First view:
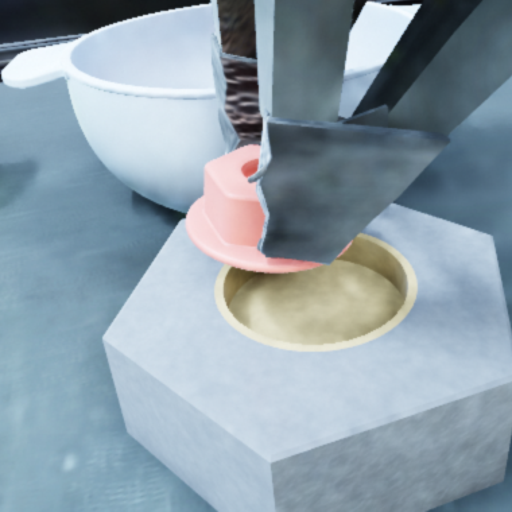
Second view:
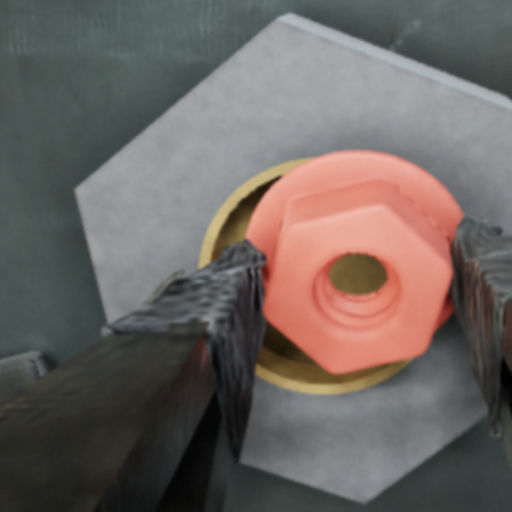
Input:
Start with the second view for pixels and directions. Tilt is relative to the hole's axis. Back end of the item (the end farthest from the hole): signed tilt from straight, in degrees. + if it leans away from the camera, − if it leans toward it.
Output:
7°
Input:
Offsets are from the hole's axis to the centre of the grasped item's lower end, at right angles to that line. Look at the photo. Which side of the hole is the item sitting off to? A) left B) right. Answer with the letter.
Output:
B
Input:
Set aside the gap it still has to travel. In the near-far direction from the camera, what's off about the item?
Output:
It's too near the camera.
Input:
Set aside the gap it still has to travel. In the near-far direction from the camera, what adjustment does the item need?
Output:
Move it farther from the camera.
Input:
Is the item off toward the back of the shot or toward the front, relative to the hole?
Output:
Toward the front
